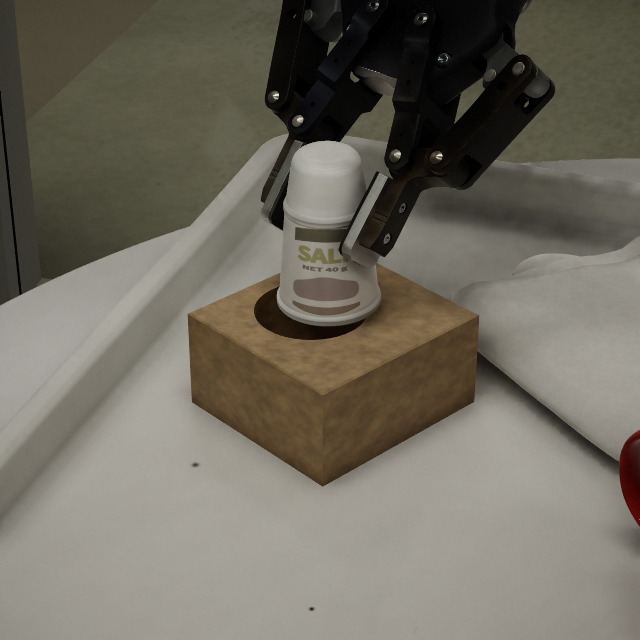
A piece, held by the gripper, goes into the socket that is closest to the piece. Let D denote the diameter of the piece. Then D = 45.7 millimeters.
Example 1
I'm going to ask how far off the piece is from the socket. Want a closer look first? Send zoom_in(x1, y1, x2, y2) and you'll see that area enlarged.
zoom_in(140, 70, 470, 400)
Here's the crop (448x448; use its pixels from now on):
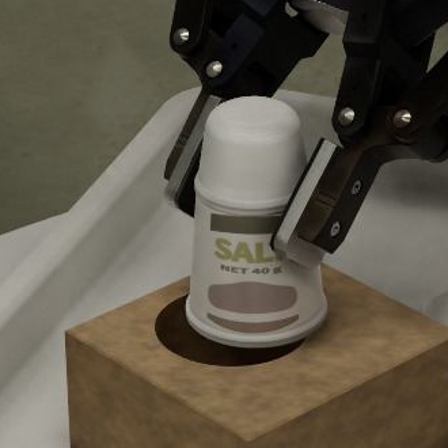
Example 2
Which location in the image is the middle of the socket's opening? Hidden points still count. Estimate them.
(232, 325)
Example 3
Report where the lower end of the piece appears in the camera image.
(256, 311)
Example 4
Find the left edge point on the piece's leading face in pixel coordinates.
(185, 312)
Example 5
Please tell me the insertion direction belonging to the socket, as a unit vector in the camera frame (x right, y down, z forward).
[0.00, 0.86, 0.52]
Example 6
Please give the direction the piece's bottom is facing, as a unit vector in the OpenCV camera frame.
[0.02, 0.85, 0.53]
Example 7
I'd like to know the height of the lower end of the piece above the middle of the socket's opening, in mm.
1.5
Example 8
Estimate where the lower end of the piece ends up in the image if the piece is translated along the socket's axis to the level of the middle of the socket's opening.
(256, 315)
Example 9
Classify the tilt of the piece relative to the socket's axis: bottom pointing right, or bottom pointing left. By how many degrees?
1 deg right
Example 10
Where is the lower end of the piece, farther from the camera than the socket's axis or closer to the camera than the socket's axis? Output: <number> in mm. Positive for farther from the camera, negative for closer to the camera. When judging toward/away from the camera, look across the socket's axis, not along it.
6.7
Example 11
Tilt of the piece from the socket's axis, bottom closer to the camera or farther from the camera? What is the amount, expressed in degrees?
1 deg farther
